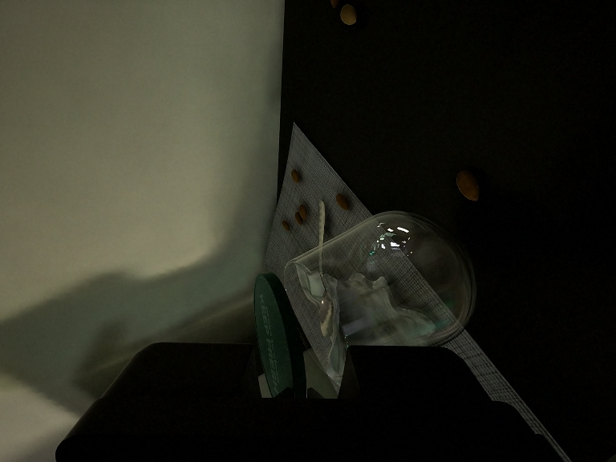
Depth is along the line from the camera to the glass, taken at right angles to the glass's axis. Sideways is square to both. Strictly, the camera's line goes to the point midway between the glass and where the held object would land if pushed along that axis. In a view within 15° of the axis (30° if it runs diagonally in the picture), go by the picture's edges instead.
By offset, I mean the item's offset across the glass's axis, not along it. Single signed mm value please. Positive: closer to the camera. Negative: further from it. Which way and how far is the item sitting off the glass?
-31.4
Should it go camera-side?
Yes.
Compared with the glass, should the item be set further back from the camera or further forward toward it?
Further forward
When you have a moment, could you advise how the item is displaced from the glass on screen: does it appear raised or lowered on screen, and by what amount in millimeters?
Lowered, 2.5 mm
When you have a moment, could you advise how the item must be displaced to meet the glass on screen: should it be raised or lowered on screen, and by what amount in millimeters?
Raised, 2.5 mm
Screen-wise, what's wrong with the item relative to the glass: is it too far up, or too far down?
It's too far down on the screen.
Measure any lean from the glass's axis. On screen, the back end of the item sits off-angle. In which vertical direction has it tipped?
Up
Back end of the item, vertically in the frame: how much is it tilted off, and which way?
11°, up
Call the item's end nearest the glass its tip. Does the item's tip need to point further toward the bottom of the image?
No
